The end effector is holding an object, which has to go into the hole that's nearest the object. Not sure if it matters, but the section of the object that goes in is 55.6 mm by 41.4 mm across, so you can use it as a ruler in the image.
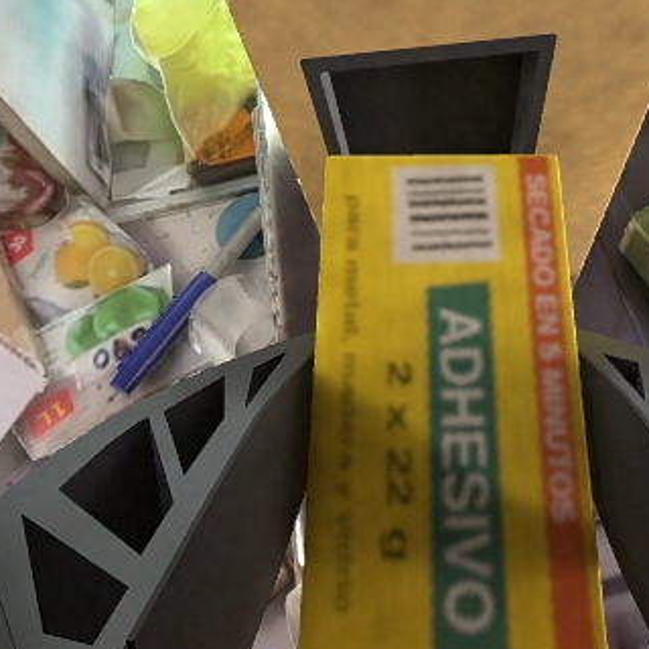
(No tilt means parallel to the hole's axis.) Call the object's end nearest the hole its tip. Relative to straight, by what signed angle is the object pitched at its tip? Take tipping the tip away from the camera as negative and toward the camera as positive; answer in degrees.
+10°
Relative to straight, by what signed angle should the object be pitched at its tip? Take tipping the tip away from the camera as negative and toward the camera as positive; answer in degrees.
-10°
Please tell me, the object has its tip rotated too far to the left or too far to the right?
Too far to the right.
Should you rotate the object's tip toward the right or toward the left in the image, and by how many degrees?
Toward the left, 5°
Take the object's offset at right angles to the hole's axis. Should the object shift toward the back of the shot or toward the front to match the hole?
Toward the front
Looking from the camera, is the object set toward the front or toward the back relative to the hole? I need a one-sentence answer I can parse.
It is set toward the back.
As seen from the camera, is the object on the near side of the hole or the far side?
far
